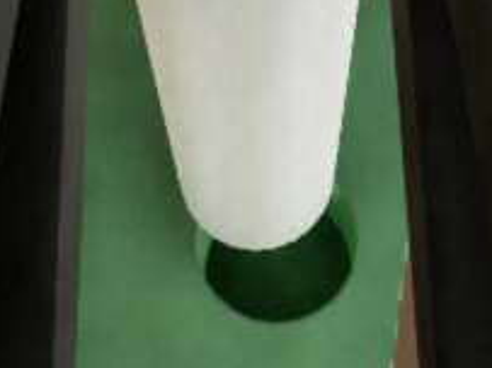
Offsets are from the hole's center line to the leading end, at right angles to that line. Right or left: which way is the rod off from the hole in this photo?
It's off to the left.
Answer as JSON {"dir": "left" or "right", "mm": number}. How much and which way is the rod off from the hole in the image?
{"dir": "left", "mm": 2.2}
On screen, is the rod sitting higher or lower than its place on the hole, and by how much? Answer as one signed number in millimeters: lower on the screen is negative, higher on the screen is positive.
+6.6 mm
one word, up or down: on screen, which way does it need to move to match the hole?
down
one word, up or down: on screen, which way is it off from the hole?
up
